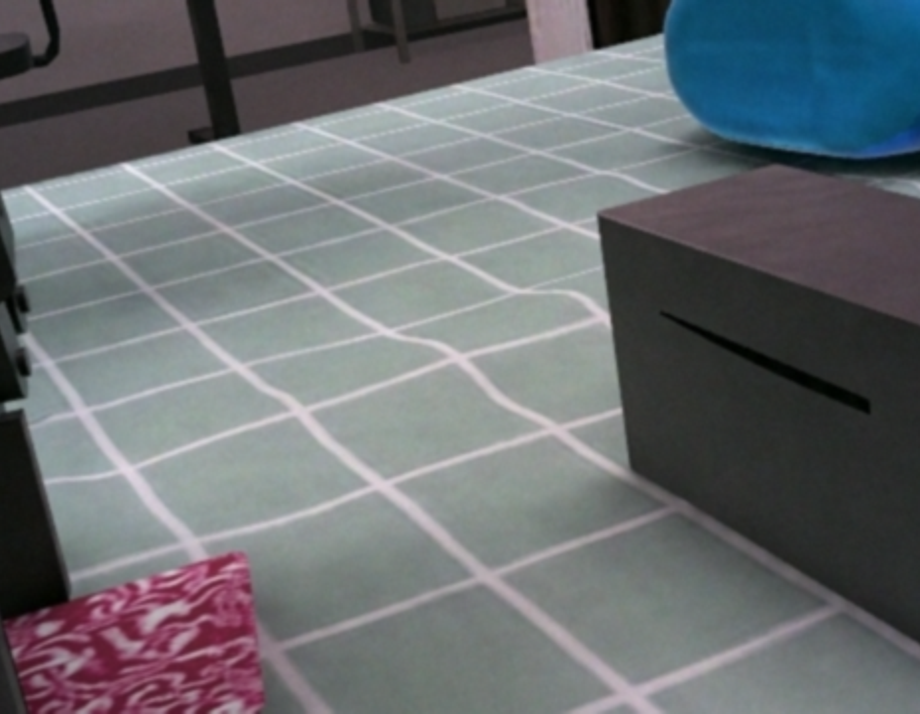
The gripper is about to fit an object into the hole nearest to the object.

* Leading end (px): (255, 622)
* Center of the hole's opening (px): (754, 358)
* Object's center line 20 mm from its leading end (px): (129, 661)
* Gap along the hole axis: 80.4 mm
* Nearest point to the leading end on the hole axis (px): (268, 513)
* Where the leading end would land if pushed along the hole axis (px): (692, 472)

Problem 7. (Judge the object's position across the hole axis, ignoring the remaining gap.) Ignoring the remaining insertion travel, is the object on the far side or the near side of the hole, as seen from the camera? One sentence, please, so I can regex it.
It is on the far side.

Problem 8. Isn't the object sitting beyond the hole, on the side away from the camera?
Yes

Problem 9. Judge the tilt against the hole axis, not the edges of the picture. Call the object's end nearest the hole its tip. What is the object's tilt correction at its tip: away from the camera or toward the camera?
The tip needs 15° away from the camera.

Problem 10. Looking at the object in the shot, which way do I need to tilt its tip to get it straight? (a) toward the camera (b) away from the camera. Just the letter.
b

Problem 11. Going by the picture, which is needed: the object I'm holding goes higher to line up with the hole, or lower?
higher

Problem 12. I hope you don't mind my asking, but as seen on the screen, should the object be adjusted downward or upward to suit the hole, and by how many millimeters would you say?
Upward, 14.6 mm
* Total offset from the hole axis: 36.7 mm
